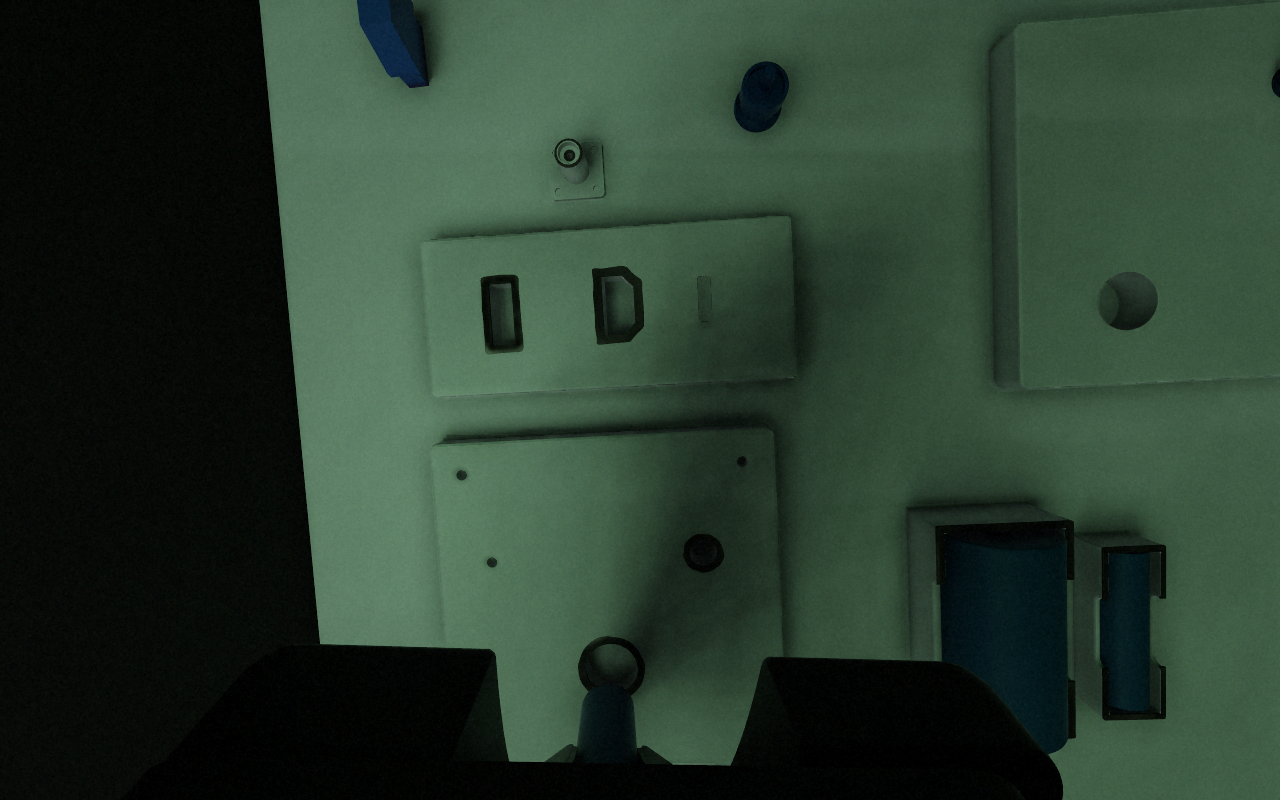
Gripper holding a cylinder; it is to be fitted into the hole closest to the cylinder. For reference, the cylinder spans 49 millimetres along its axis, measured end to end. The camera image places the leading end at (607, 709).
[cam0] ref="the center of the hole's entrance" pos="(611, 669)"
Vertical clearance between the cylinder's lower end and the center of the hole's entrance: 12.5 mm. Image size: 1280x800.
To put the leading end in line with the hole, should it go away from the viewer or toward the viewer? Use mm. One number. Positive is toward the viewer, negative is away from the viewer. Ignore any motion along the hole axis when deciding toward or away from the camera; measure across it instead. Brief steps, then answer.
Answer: Leading end at (607, 709), hole at (611, 669)
Gap along the axis ≈ 12.5 mm
Pushed straight in, it lands at (611, 685)
Its miss has a component of 15.7 px away from the viewer
Scale that way ≈ 2.94 px/mm
Offset = 15.7 / 2.94 = 5.3 mm
So: 5.3

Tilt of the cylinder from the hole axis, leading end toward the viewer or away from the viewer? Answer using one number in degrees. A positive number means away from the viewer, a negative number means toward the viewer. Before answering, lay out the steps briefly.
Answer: If it were straight, the cylinder would be seen about 34° from end-on
It's seen about 26° from end-on
Its tail end leans 34 - 26 = 8° toward the viewer, so its leading end points away from the viewer
So: 8

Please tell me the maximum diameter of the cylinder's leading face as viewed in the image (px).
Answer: 55

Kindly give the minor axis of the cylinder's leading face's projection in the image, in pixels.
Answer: 52

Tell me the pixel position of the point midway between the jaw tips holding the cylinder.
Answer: (603, 761)

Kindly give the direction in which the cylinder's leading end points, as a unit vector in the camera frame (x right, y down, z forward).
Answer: [-0.05, 0.07, 1.00]

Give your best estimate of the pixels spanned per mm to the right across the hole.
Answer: 3.1
